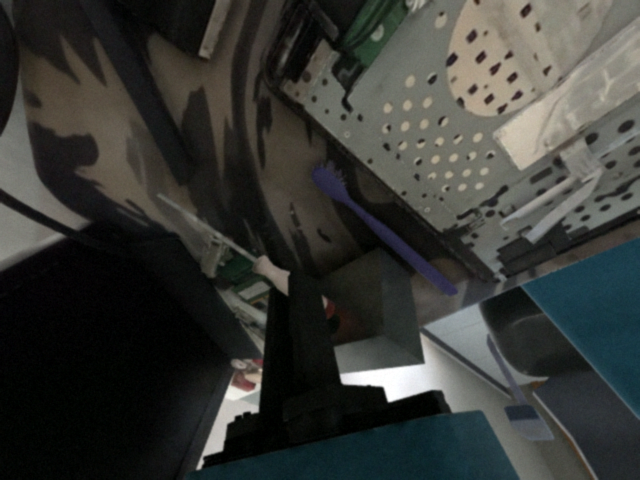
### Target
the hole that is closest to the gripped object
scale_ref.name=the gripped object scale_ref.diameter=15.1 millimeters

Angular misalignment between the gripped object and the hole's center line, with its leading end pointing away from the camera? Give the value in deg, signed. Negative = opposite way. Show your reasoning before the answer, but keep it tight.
If it were straight, the gripped object would be seen about 56° from end-on
It's seen about 57° from end-on
Its rear end leans 57 - 56 = 1° away from the camera, so its leading end points towards the camera
Answer: -1
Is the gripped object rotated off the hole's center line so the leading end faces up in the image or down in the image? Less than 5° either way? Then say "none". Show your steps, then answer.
Leading end at (329, 311)
50 mm back along its center line: (278, 276)
If it were straight, that would be at (277, 278)
The difference has a component of 1.7 px up in the image
At about 1.49 px/mm, that's 1.7 / 1.49 = 1.1 mm
Its rear end leans asin(1.1 / 50) = 1° that way, so its leading end points down in the image
Answer: none
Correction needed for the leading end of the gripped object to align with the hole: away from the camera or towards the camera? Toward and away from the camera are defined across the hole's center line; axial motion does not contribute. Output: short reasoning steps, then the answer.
Leading end at (329, 311), hole at (331, 324)
Gap along the axis ≈ 3.9 mm
Pushed straight in, it lands at (333, 314)
Its miss has a component of 4.0 px away from the camera
Scale that way ≈ 0.78 px/mm
Offset = 4.0 / 0.78 = 5.1 mm
Answer: Towards
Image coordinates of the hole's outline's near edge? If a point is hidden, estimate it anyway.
(337, 328)
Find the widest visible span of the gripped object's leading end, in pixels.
20
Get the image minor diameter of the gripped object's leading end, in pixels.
11
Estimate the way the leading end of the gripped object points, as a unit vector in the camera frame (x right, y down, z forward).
[0.73, 0.61, 0.33]
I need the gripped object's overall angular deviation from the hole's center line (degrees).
2
